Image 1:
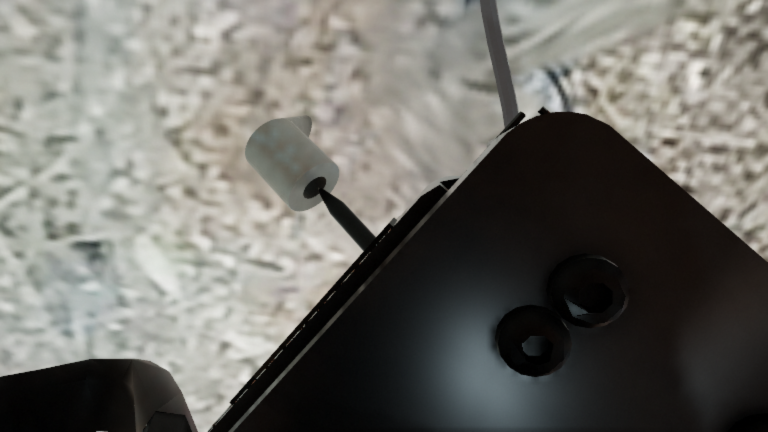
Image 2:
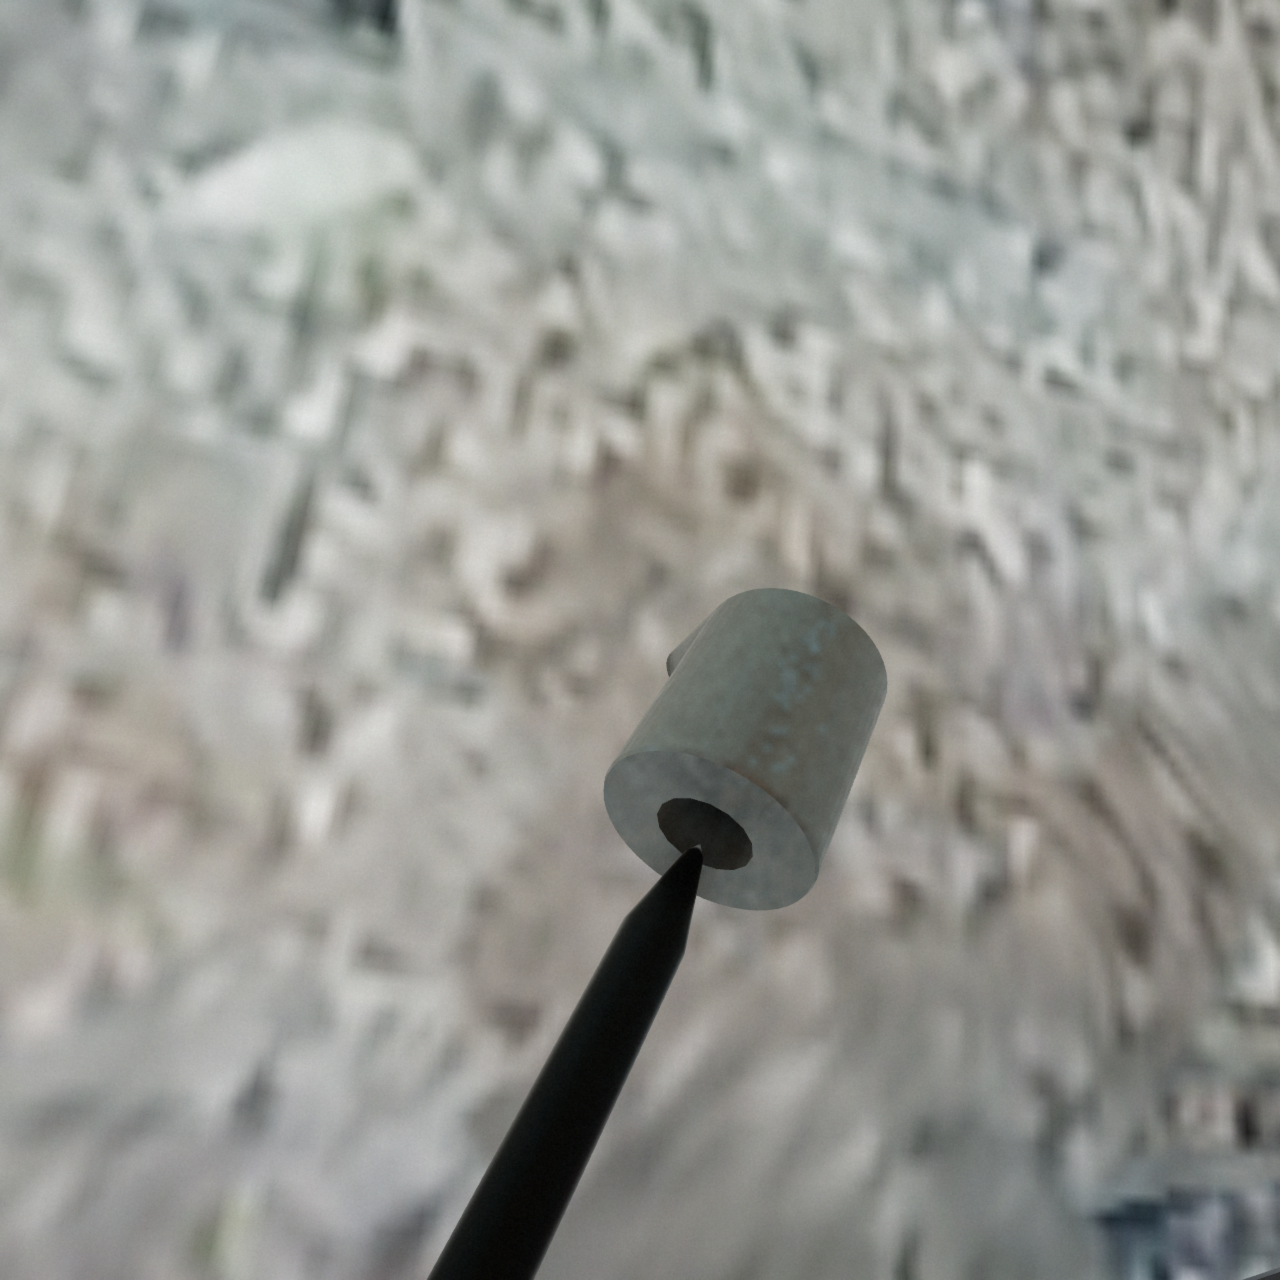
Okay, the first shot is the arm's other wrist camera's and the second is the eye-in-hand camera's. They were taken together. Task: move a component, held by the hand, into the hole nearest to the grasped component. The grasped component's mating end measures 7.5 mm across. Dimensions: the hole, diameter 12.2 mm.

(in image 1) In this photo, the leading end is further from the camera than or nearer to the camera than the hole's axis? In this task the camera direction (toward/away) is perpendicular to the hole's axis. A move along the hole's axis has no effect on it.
further
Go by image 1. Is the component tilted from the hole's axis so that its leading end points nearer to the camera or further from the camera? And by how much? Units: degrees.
further, 3.1°
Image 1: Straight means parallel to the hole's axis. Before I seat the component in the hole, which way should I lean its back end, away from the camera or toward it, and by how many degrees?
Away from the camera, by 3.1 degrees.
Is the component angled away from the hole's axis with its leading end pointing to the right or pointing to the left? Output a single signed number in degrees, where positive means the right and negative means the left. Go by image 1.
1.8
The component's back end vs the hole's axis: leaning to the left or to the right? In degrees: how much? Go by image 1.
left, 1.8°
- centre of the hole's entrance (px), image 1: (314, 187)
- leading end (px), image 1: (318, 187)
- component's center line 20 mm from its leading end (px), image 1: (345, 218)
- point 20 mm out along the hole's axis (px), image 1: (344, 218)
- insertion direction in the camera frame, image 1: [-0.68, -0.65, 0.33]
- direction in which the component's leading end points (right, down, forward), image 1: [-0.64, -0.66, 0.39]
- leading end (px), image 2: (700, 843)
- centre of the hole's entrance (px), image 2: (704, 834)
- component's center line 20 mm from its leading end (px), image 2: (628, 986)
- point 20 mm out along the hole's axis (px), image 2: (628, 981)
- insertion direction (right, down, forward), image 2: [0.44, -0.60, 0.67]
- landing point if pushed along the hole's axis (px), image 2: (701, 841)
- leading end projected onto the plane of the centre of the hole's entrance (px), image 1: (317, 187)
